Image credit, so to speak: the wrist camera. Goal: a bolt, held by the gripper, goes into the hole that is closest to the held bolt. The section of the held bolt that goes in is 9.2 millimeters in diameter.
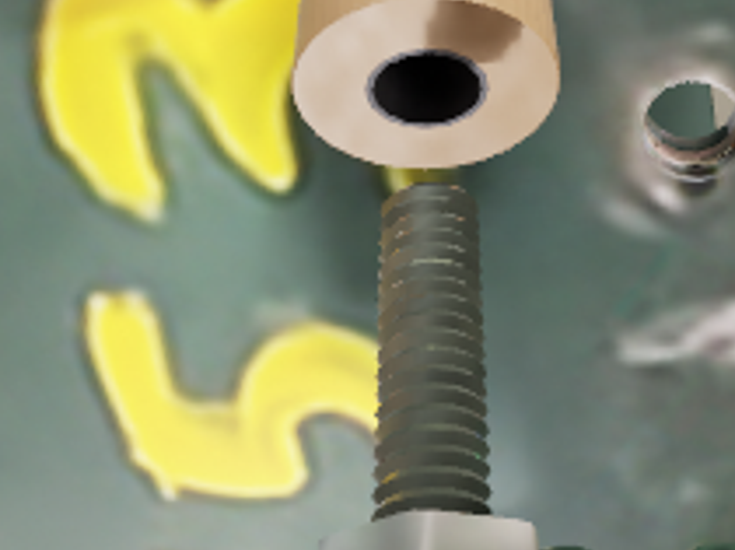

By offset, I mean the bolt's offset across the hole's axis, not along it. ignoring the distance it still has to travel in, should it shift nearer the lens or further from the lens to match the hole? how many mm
nearer the lens, 3.2 mm
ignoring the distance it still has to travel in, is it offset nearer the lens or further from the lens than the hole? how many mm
further from the lens, 3.2 mm
